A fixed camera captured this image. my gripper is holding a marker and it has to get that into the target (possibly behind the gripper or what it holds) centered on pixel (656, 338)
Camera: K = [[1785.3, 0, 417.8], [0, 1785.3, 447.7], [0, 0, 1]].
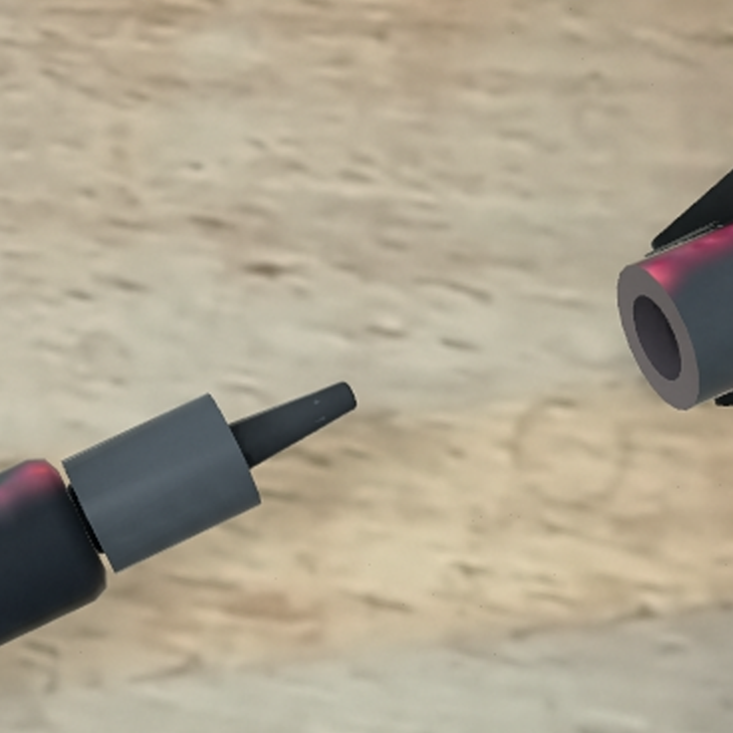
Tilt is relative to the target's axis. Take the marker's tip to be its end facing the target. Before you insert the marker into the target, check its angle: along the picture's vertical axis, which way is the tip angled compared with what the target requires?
Up
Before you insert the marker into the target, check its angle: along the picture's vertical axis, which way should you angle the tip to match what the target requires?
Down
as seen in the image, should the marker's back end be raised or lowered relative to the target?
it should be raised.
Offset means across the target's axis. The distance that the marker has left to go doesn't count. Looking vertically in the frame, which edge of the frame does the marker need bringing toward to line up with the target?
The bottom edge
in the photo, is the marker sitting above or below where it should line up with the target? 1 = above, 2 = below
1
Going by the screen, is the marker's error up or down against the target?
The error is up on the screen.
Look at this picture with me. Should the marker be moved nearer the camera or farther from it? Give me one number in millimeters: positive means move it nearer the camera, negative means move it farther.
+3 mm
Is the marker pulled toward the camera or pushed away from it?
pushed
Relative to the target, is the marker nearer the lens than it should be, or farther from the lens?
Farther
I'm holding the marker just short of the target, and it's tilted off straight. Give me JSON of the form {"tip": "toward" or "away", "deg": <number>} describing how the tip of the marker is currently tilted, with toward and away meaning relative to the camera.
{"tip": "toward", "deg": 3.9}
